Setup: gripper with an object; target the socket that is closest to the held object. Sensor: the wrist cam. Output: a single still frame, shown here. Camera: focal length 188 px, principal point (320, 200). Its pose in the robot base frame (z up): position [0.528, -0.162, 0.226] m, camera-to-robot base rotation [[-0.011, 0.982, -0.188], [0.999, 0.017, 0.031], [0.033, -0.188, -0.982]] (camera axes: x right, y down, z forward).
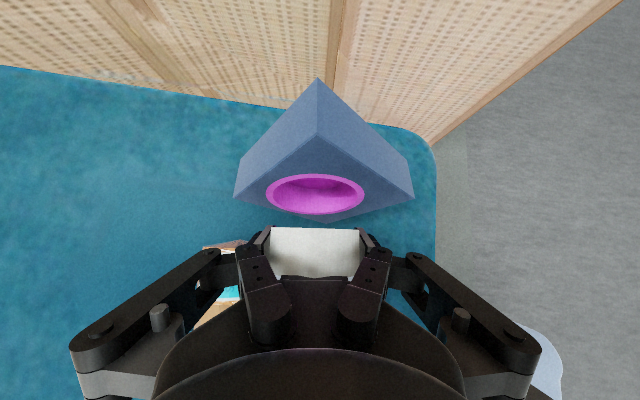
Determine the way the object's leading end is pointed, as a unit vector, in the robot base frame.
[-1.00, 0.02, 0.03]
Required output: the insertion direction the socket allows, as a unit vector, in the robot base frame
[-0.98, 0.00, -0.22]
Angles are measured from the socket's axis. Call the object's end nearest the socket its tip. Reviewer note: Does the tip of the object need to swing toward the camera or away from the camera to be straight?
The tip needs to swing 14° away from the camera.
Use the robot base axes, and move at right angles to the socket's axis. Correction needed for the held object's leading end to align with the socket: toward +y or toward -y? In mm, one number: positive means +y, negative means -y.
-0.4
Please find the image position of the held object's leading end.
(315, 228)
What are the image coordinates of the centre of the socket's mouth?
(315, 198)
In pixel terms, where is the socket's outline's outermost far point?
(315, 212)
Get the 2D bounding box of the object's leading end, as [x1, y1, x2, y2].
[271, 227, 359, 230]
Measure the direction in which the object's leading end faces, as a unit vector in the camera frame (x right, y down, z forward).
[0.03, -0.99, 0.16]
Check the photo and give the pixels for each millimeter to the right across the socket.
1.3
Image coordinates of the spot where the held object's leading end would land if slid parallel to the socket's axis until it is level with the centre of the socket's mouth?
(315, 200)
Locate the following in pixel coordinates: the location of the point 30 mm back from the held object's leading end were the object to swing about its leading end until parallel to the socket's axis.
(314, 271)
